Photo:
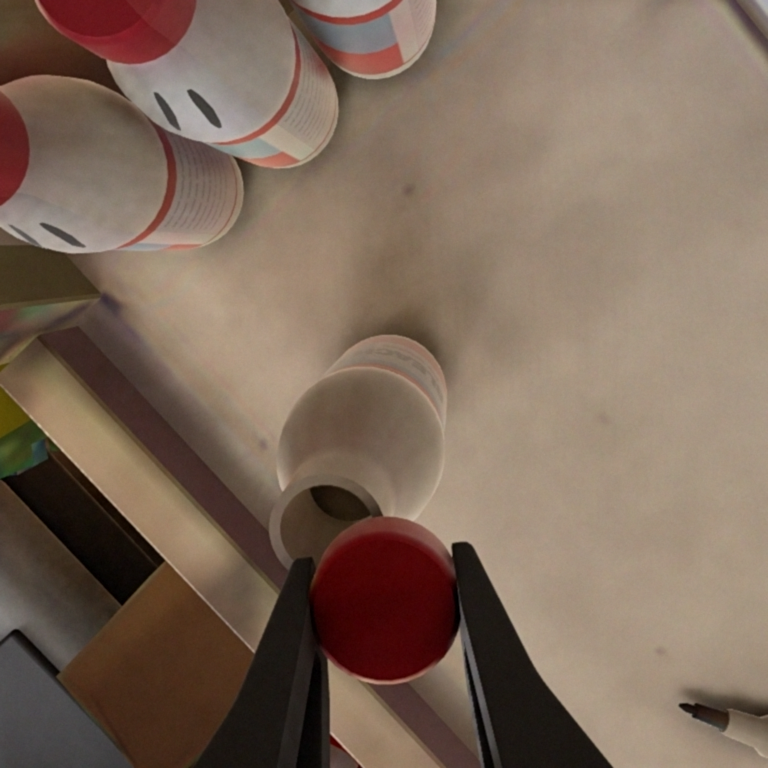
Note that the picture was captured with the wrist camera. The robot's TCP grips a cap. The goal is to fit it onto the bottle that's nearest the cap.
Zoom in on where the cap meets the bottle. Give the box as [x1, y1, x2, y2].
[200, 358, 610, 768]
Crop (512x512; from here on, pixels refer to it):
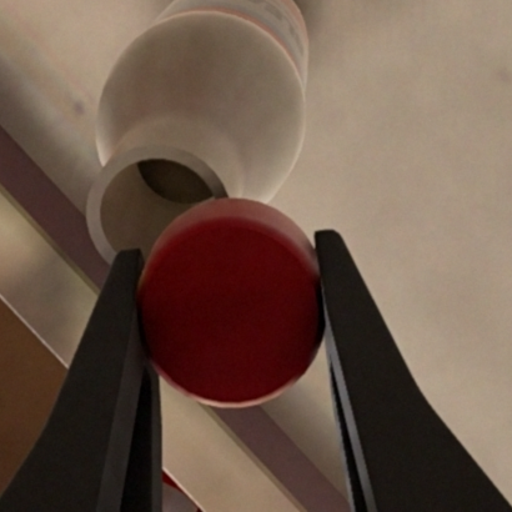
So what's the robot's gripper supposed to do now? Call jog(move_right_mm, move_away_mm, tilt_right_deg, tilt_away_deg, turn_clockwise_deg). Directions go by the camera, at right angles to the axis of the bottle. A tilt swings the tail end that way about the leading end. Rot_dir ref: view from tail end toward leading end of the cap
jog(-13.1, -4.9, 0, 10, 0)
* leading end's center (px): (233, 286)
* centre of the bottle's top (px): (158, 215)
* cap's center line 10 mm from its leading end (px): (231, 305)
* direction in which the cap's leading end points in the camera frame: [0.04, 0.00, 1.00]
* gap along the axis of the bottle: 4.5 mm
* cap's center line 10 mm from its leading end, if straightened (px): (227, 318)
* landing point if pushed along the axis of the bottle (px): (236, 274)
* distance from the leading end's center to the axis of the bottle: 14.0 mm
